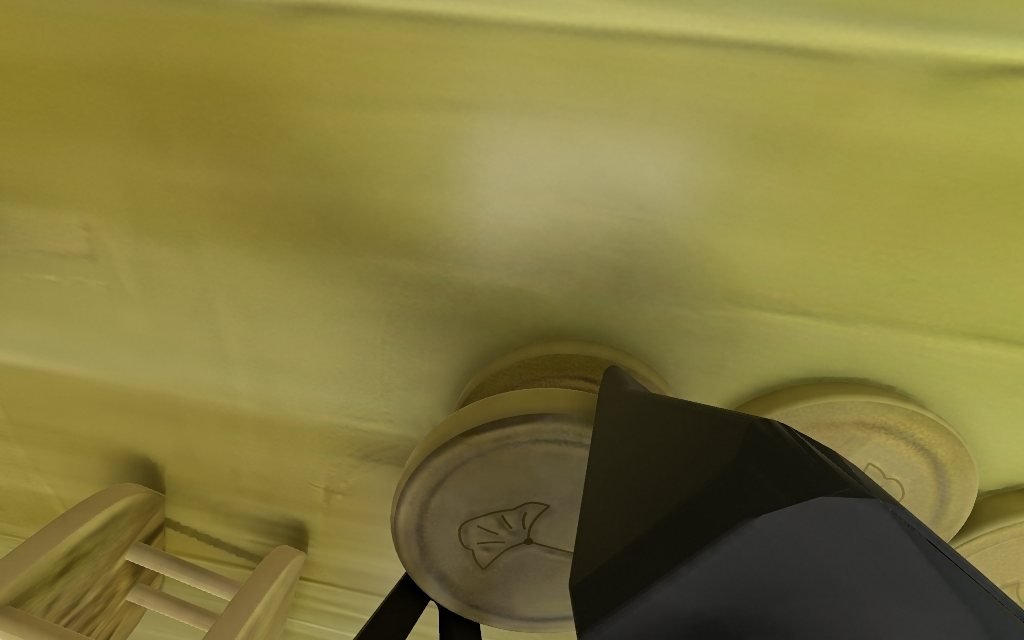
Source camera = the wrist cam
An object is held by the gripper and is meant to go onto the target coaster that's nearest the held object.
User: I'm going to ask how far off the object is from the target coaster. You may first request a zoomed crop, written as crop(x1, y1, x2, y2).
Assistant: crop(310, 200, 750, 640)
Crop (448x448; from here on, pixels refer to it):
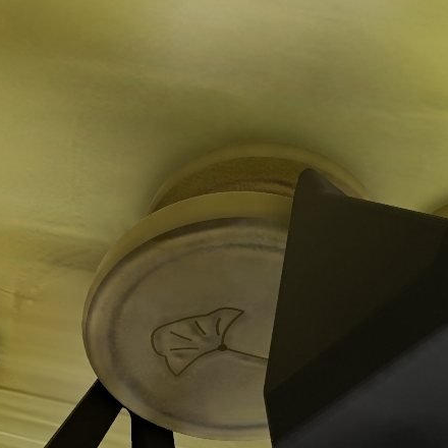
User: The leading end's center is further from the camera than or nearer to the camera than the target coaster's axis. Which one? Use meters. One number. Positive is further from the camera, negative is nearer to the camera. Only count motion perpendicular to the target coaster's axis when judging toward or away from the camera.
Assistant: 0.0000
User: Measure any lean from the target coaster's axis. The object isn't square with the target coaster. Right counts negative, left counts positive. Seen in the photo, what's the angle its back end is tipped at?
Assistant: -7°
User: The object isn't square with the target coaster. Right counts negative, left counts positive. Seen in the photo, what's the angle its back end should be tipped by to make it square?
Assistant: 7°
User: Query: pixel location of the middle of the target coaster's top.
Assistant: (261, 264)
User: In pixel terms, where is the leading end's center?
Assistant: (236, 314)
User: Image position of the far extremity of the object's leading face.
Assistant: (235, 409)
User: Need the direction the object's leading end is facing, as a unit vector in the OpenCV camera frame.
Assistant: [0.01, -0.37, 0.93]
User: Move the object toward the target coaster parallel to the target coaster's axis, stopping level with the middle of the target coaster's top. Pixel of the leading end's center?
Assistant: (240, 262)
